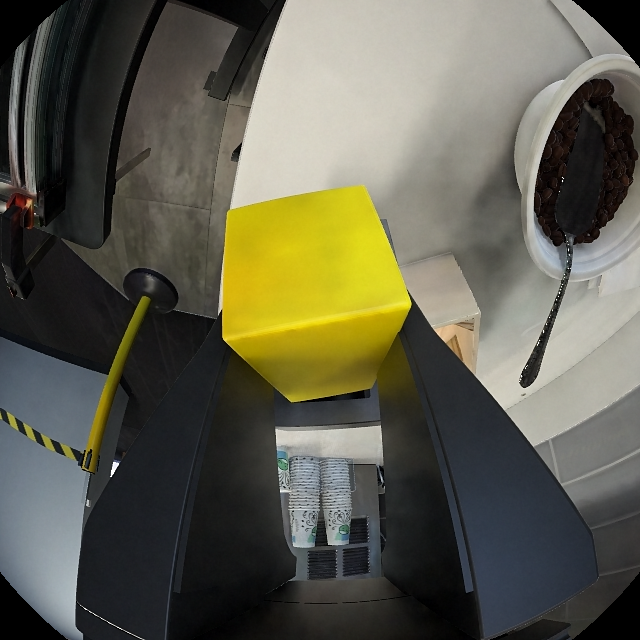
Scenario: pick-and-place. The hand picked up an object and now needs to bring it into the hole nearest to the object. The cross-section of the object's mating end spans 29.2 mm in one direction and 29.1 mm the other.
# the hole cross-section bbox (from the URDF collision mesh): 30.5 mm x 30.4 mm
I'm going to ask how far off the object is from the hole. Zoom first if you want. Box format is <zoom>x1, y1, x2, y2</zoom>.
<zoom>150, 190, 410, 450</zoom>
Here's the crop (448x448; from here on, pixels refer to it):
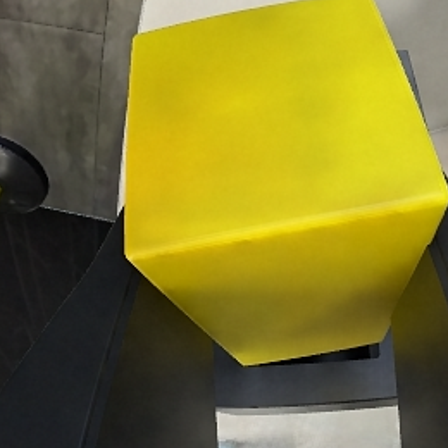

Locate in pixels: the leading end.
[301, 288]

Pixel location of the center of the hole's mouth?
[305, 296]

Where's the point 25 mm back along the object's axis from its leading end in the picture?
[290, 241]

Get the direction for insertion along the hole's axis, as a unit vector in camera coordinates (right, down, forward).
[0.09, 0.41, 0.91]

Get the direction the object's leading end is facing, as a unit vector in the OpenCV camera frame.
[0.09, 0.43, 0.90]

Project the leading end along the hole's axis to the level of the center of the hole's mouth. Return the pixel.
[303, 297]

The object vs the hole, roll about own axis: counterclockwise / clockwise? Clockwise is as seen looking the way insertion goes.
Counterclockwise

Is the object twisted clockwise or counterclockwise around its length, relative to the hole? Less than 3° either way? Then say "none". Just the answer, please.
Counterclockwise

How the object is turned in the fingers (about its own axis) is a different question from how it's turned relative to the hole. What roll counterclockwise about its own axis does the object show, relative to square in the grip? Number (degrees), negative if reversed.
7

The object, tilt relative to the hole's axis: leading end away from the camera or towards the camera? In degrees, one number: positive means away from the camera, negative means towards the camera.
-1
